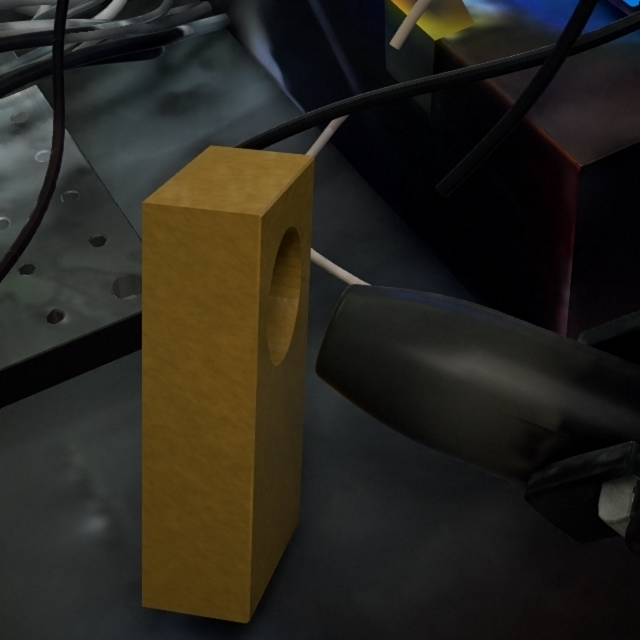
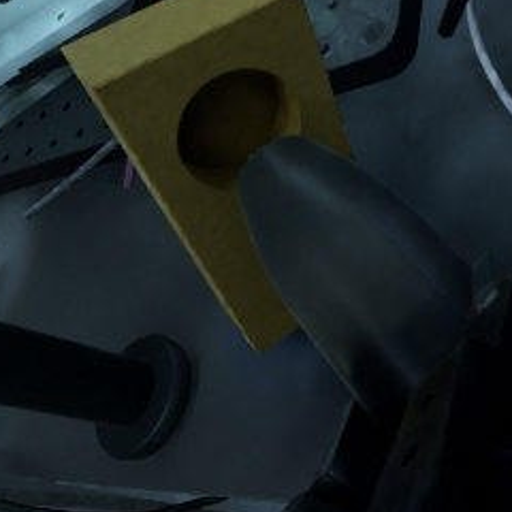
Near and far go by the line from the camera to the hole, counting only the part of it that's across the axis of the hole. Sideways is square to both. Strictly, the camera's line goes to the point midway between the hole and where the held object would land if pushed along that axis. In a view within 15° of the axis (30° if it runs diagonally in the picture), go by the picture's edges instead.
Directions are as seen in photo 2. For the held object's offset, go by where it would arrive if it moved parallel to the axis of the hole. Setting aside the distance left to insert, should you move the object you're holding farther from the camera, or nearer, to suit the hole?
Nearer
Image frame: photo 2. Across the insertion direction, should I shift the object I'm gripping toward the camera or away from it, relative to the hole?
I should shift it toward the camera.
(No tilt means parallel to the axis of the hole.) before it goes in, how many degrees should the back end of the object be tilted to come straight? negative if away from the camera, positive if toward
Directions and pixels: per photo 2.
+15°
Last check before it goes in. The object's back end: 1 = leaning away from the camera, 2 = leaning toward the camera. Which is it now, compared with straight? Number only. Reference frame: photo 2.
1
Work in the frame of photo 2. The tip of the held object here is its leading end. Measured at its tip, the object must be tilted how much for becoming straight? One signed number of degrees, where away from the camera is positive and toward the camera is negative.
+15°
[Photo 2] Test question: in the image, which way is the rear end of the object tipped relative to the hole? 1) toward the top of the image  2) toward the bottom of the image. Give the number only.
2
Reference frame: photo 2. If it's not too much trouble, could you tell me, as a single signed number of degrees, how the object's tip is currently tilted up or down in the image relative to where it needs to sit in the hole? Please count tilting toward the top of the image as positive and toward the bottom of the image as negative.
+5°
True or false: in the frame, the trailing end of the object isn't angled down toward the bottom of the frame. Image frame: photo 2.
False
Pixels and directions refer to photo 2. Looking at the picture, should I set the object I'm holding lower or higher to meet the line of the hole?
higher
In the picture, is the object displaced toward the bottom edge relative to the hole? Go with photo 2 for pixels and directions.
Yes
